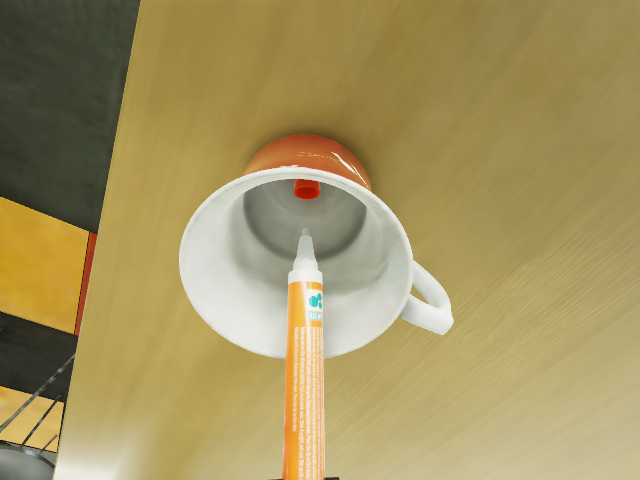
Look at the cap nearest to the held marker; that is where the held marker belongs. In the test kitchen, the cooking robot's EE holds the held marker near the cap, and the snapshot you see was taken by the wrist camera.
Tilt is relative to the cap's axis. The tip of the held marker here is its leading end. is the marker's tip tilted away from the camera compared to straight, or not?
yes
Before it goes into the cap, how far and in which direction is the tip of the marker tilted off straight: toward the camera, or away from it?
2° away from the camera
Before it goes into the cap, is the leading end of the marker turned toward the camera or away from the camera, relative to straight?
away
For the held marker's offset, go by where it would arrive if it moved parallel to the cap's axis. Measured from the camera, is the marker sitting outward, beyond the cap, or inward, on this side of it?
Inward
